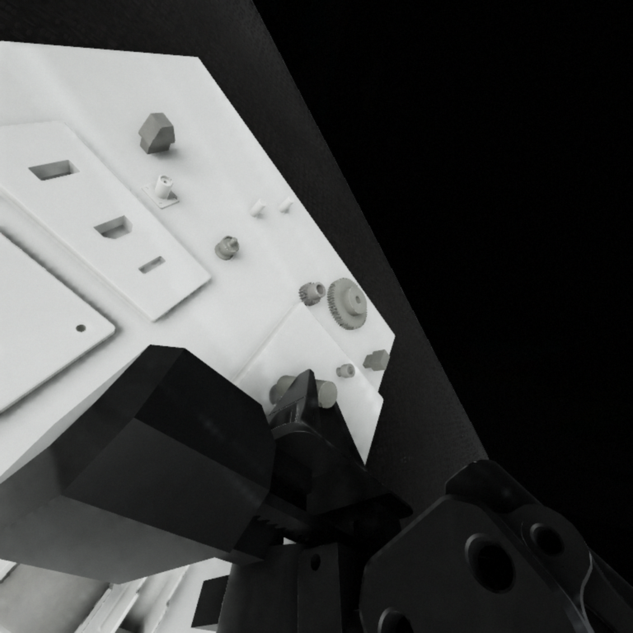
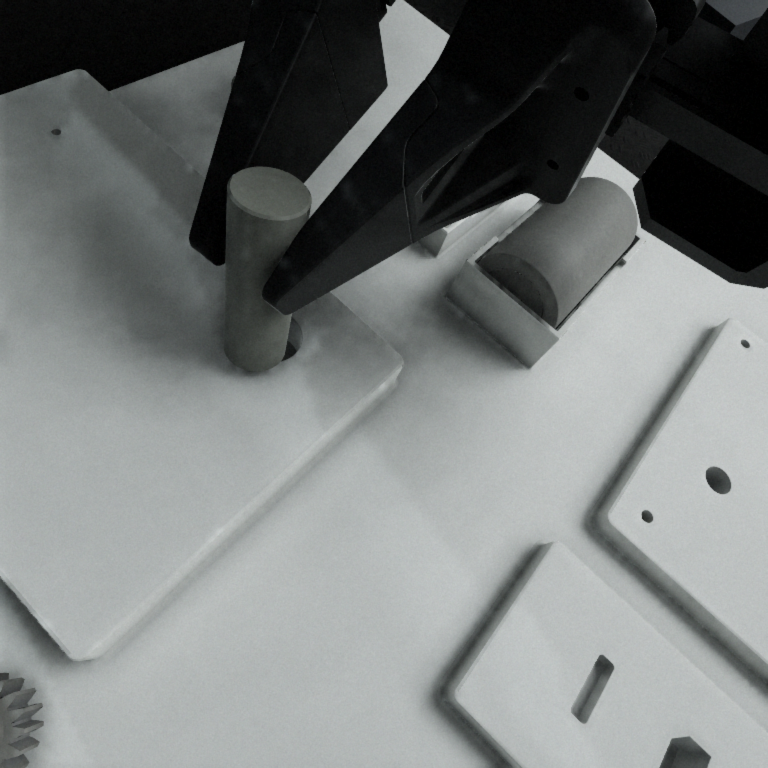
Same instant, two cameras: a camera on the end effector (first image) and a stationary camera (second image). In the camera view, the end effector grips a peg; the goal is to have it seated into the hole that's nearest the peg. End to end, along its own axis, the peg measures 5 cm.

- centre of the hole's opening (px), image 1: (278, 394)
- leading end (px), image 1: (284, 385)
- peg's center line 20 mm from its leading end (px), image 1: (300, 388)
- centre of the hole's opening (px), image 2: (271, 335)
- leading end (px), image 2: (254, 348)
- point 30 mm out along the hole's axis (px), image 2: (275, 267)
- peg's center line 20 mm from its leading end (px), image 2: (260, 296)
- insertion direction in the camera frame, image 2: [-0.22, 0.44, 0.87]
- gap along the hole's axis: 3 mm
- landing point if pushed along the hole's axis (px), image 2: (254, 353)
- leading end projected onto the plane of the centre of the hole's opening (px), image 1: (282, 386)
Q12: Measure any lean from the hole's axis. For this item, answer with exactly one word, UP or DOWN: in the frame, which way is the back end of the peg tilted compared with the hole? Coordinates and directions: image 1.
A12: DOWN
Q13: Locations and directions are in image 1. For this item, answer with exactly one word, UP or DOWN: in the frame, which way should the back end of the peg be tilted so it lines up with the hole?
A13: UP
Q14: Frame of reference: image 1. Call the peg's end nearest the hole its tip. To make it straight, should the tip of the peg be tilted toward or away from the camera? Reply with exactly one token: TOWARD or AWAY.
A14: TOWARD
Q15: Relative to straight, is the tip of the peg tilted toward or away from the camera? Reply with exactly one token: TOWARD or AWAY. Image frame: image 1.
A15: AWAY
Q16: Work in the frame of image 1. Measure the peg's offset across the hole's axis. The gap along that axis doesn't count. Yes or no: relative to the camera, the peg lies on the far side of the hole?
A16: Yes
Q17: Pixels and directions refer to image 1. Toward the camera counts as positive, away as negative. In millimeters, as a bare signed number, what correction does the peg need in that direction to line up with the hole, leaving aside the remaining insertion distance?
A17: 4
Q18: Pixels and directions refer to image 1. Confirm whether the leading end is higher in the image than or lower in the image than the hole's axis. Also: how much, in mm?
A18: 6 mm higher
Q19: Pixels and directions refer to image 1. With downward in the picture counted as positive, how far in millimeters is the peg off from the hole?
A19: -6 mm
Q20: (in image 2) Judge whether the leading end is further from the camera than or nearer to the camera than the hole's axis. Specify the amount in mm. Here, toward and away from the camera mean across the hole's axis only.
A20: 6 mm nearer
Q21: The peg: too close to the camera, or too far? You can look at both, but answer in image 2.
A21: Too close
